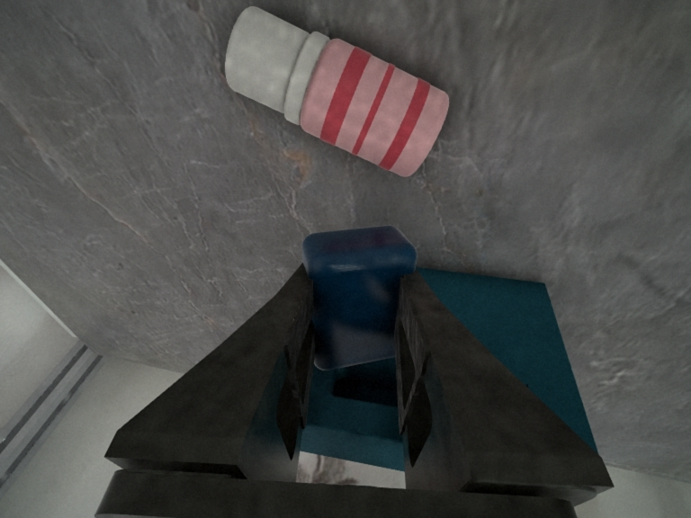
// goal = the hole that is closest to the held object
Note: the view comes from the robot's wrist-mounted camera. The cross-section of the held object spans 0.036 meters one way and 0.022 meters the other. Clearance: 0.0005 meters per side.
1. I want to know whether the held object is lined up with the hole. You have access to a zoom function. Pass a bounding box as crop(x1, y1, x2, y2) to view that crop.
crop(230, 170, 530, 470)
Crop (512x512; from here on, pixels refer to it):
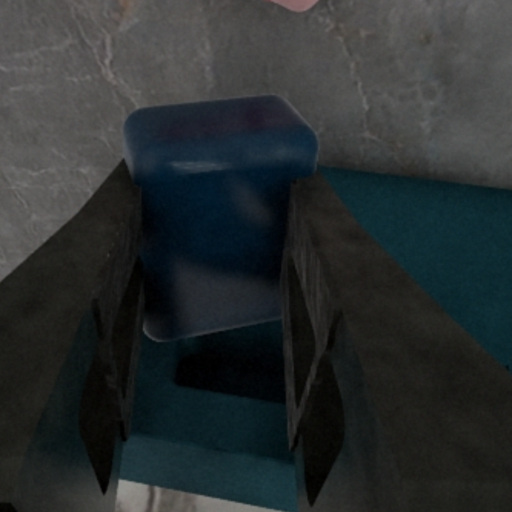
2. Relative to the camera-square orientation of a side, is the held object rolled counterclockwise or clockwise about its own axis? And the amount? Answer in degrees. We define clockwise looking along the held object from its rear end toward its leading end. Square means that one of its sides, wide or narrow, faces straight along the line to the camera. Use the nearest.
18° counterclockwise
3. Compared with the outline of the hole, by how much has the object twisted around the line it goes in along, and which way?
Anticlockwise, 25°.
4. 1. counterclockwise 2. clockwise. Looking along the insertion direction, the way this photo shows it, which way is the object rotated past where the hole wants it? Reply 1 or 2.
1
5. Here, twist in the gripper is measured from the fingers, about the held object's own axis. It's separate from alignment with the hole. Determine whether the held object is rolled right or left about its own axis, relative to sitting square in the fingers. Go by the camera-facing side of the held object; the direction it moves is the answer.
right
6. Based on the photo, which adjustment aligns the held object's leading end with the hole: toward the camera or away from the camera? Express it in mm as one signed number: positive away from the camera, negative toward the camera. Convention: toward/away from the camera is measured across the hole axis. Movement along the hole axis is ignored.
-2.3
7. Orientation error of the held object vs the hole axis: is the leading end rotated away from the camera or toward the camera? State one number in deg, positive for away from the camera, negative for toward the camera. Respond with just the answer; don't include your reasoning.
-14
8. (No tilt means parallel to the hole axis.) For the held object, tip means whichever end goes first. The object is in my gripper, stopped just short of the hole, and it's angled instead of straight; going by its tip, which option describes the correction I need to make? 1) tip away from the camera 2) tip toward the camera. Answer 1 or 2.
1
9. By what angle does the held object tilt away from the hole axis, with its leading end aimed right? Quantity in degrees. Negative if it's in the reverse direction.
+1
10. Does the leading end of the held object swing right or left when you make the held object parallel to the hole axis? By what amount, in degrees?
1° left
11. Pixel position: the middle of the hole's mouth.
(241, 350)
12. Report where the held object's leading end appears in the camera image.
(212, 303)
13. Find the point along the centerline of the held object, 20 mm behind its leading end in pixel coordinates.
(215, 237)
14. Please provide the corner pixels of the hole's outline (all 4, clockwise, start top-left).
(178, 299), (317, 321), (314, 409), (159, 382)
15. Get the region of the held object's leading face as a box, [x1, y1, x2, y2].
[135, 265, 294, 349]
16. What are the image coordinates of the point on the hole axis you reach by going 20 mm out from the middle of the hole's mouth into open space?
(246, 309)
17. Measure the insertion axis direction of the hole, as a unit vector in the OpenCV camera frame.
[0.00, 0.71, 0.71]
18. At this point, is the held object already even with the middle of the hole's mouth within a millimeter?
no
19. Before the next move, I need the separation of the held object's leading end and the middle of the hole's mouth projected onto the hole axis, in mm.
17.3
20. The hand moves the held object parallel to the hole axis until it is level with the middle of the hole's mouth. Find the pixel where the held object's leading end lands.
(211, 339)
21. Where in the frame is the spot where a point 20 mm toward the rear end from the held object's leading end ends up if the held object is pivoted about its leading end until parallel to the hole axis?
(214, 254)
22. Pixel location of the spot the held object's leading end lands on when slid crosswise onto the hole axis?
(245, 315)
